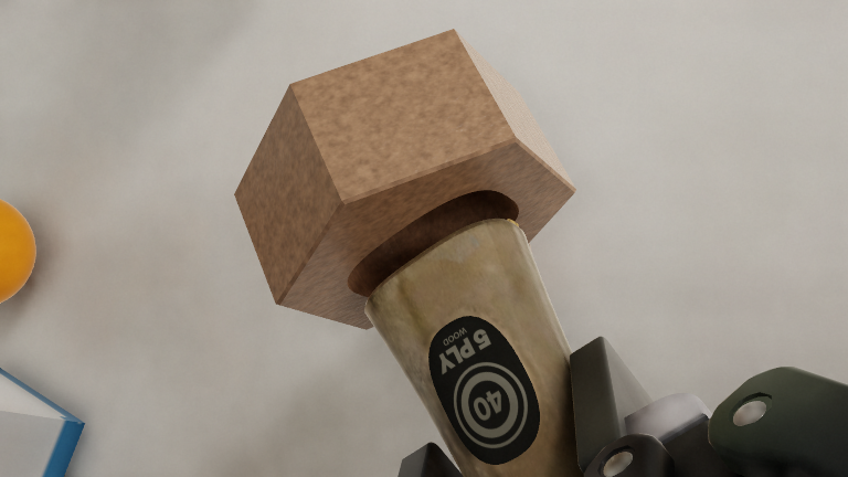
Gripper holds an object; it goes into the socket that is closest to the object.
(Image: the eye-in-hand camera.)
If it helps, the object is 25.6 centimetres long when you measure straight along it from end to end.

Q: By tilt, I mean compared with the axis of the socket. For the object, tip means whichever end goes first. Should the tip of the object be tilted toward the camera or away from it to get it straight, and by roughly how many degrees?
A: Away from the camera, 2°

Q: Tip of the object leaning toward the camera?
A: Yes

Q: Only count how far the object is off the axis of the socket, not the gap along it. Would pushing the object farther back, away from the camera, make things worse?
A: Yes

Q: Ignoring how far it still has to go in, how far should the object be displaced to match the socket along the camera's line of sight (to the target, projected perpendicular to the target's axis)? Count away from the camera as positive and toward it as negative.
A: -3 mm

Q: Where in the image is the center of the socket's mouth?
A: (432, 247)

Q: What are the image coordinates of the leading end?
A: (440, 265)

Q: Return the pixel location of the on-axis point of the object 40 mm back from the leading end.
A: (532, 454)

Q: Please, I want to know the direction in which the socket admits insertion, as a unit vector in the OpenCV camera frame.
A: [-0.39, -0.81, 0.44]

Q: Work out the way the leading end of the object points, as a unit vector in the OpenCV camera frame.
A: [-0.40, -0.82, 0.41]

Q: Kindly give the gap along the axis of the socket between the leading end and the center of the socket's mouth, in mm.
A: 3 mm

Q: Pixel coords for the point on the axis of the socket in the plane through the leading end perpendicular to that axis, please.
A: (438, 259)

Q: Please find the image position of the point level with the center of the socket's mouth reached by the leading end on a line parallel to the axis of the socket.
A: (434, 253)

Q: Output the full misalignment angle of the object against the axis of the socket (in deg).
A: 2°
